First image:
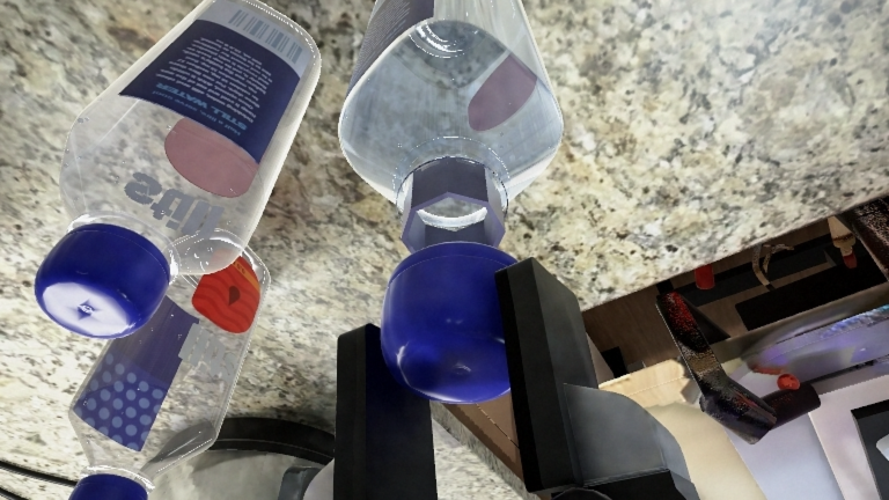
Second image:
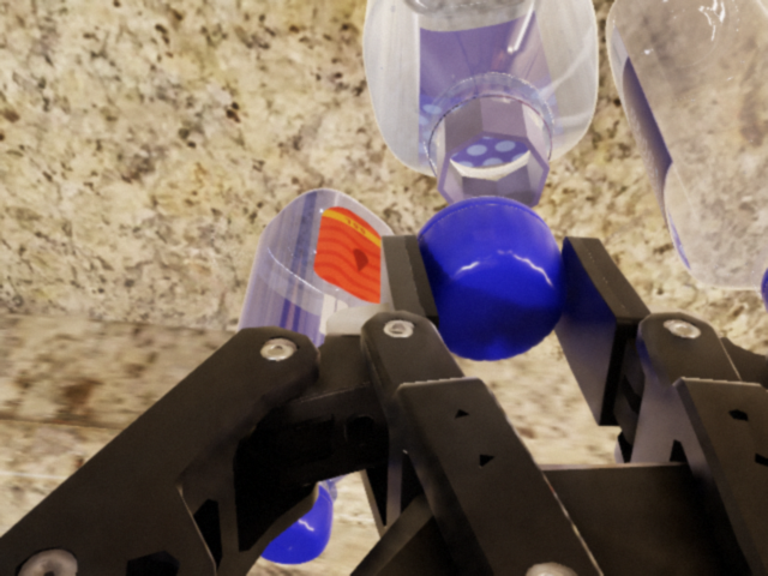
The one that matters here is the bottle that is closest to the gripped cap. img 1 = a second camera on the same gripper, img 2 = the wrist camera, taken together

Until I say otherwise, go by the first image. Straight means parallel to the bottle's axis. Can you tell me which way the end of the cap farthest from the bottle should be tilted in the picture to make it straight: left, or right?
Right
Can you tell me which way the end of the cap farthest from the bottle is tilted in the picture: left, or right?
Left
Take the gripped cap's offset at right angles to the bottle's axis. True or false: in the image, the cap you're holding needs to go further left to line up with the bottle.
True
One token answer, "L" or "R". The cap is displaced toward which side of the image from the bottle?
R
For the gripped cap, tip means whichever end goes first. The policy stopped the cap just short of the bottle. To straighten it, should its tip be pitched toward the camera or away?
Its tip should be pitched away from the camera.
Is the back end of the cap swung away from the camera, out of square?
Yes
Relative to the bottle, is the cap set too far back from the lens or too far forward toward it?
Too far forward toward the lens, 4.8 mm.
